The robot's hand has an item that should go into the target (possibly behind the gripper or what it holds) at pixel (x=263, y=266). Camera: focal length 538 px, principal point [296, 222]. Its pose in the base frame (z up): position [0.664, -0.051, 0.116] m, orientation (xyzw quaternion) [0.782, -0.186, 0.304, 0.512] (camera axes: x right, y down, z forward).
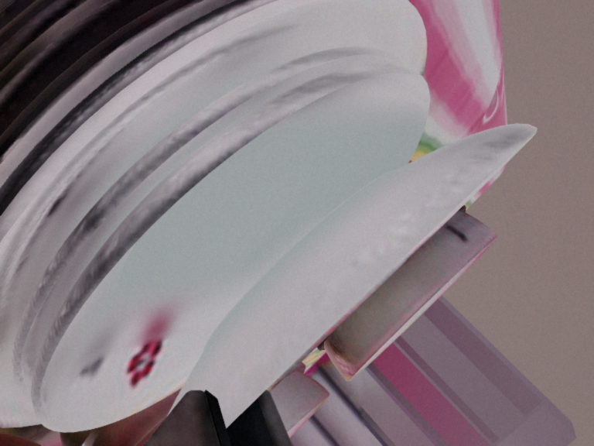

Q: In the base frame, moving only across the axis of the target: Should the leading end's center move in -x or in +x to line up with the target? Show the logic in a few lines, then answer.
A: Move right ≈ -10.2 mm, along [0.97, 0.22, 0.00]
Move away from the camera ≈ -0.4 mm, along [0.22, -0.97, 0.00]
x: -10.2 × 0.97 + -0.4 × 0.22 = -10.0 mm
=> -x
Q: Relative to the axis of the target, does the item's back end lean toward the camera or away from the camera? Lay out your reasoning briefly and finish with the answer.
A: If it were straight, the item would be seen about 77° from end-on
It's seen about 83° from end-on
Its back end leans 83 - 77 = 6° away from the camera, so its leading end points toward the camera
=> Away
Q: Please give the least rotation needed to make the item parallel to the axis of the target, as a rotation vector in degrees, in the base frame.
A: [-6, -2, 0]
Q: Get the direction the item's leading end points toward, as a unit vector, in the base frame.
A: [-0.03, 0.10, -0.99]
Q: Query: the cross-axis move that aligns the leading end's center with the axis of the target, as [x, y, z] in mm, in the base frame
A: [-10.1, -1.9, 0.0]
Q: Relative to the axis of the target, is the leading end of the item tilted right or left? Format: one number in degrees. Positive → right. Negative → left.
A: 0
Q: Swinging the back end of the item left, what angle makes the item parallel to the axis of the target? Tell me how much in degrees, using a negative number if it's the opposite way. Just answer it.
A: 0
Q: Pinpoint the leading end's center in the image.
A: [304, 264]
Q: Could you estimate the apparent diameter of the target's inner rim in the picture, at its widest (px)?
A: 500 px
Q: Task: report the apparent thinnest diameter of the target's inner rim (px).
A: 150 px
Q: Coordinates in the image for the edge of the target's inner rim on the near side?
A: [183, 195]
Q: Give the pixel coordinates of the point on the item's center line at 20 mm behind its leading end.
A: [346, 310]
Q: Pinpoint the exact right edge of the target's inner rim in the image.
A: [425, 114]
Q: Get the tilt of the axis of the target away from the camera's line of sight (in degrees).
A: 74°
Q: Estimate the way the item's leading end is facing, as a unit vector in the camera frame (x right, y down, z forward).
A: [-0.68, -0.71, 0.19]
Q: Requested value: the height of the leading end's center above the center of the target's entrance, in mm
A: 9.2 mm
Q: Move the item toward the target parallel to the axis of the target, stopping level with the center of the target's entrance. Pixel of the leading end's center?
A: [285, 245]
